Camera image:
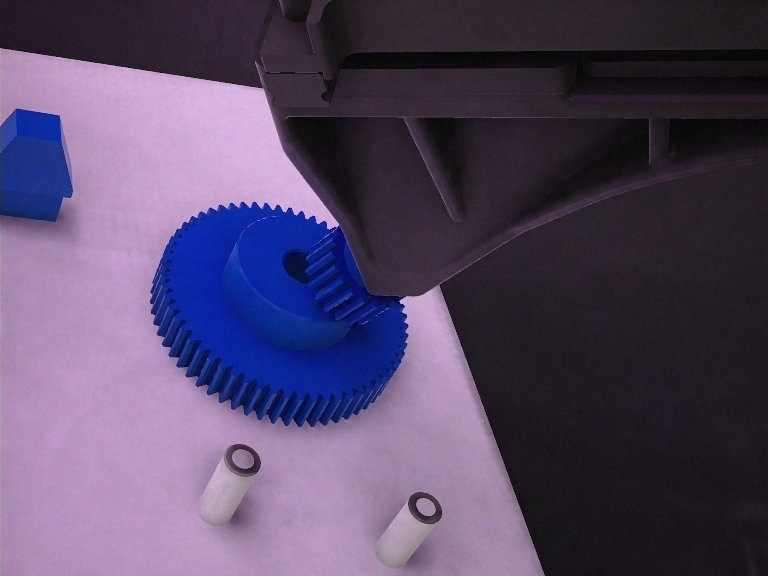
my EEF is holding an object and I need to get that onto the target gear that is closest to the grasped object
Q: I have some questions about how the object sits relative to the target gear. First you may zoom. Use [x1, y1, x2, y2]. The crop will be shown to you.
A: [180, 130, 520, 470]
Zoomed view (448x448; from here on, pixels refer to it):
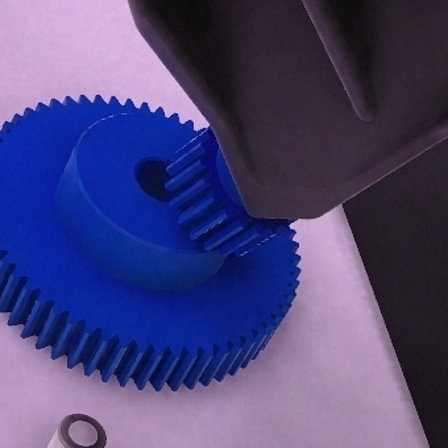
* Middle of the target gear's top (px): (163, 179)
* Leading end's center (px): (218, 198)
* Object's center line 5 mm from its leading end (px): (234, 186)
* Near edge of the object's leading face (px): (192, 240)
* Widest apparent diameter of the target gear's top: 188 px
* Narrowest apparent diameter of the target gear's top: 124 px
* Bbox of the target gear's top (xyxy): [73, 111, 250, 252]
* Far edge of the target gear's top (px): (193, 127)
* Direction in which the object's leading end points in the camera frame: [-0.60, 0.38, 0.71]
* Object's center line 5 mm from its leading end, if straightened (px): (228, 179)
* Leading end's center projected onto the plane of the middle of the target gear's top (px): (207, 217)

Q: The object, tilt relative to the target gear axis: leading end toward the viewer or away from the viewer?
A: Away

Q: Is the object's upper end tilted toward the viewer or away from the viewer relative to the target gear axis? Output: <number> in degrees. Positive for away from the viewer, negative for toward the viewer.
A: -8

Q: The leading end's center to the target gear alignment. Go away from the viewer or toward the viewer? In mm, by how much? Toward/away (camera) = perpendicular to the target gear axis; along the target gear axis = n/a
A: Away, 3 mm

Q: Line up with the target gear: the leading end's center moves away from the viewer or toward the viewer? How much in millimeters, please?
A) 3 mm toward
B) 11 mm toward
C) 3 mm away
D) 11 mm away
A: C

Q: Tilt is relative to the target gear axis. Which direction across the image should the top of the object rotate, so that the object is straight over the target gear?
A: Left

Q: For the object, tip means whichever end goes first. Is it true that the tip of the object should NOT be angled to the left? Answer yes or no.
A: yes
